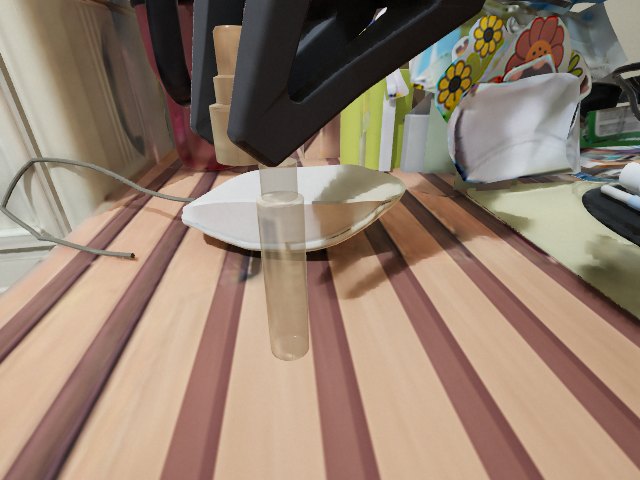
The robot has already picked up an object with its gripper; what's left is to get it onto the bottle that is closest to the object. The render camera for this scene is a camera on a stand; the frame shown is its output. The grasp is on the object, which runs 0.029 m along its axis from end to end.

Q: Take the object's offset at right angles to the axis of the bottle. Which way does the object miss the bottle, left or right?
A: left
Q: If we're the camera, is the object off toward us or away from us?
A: toward us
